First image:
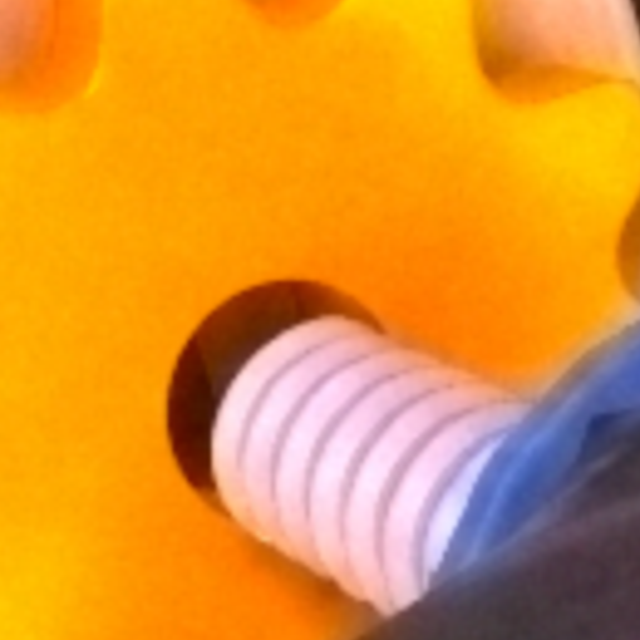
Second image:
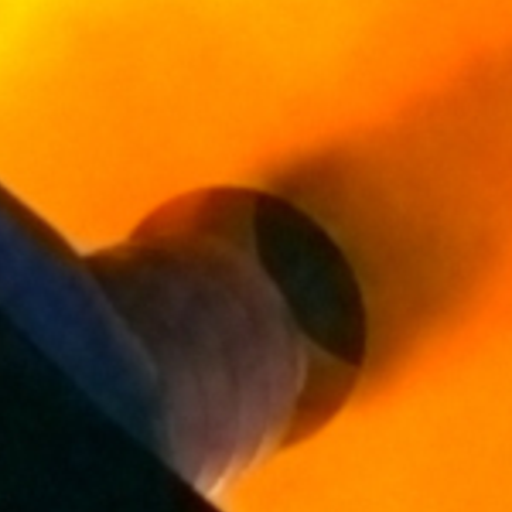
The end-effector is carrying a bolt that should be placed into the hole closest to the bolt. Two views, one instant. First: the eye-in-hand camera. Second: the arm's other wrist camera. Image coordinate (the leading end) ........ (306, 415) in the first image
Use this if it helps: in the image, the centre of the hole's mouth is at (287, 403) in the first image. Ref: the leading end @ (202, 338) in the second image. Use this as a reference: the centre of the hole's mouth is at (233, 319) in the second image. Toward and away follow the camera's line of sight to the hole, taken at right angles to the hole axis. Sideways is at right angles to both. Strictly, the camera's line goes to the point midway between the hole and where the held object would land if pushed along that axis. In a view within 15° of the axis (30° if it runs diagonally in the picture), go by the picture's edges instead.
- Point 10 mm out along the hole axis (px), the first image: (354, 441)
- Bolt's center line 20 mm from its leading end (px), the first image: (480, 506)
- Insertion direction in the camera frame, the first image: [-0.38, -0.07, 0.92]
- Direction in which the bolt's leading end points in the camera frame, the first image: [-0.44, -0.10, 0.89]
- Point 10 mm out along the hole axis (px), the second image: (152, 362)
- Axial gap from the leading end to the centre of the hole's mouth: 3.6 mm
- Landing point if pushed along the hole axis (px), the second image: (231, 323)
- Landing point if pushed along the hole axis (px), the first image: (283, 402)
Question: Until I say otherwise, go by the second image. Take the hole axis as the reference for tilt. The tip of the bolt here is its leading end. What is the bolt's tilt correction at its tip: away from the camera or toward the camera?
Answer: The tip needs 4° toward the camera.
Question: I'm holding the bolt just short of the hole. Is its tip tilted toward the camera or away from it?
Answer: Away from the camera.
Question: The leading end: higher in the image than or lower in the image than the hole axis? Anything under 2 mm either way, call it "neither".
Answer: neither
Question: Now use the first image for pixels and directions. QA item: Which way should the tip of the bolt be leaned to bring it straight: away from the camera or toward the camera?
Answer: The tip should be leaned 5° away from the camera.
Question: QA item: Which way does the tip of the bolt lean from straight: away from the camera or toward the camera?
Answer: The tip leans 5° toward the camera.
